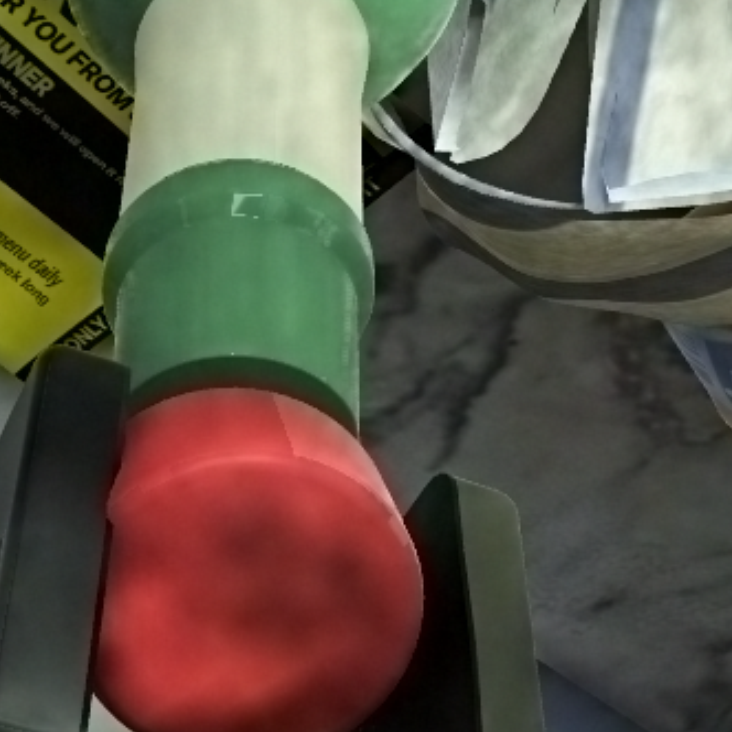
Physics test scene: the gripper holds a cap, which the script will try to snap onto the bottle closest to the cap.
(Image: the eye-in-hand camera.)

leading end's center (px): [228, 540]
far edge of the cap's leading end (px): [235, 685]
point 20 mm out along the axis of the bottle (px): [231, 642]
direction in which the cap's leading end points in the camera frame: [-0.09, -0.37, 0.92]
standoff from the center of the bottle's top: 10.3 mm
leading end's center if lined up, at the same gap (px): [232, 542]
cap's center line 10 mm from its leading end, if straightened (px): [227, 643]
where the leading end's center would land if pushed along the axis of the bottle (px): [230, 444]

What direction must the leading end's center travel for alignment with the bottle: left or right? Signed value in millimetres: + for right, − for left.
0.3

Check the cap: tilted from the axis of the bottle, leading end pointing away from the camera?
yes

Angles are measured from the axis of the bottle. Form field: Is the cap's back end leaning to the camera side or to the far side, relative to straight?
The back end leans 25° to the camera side.

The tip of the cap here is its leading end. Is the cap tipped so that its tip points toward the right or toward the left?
Its tip points toward the left.

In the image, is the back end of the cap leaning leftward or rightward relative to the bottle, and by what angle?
Rightward, 6°
